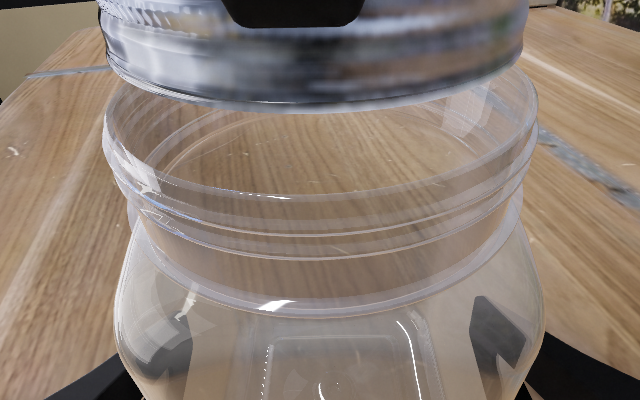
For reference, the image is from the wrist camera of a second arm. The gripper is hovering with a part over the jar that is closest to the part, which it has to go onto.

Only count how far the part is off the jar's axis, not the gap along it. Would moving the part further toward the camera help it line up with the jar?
Yes
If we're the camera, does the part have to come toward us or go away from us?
toward us
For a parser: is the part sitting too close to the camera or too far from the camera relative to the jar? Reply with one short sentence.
It is too far from the camera.
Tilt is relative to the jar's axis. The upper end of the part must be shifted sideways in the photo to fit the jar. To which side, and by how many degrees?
Left, 2°
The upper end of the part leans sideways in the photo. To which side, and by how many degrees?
Right, 2°
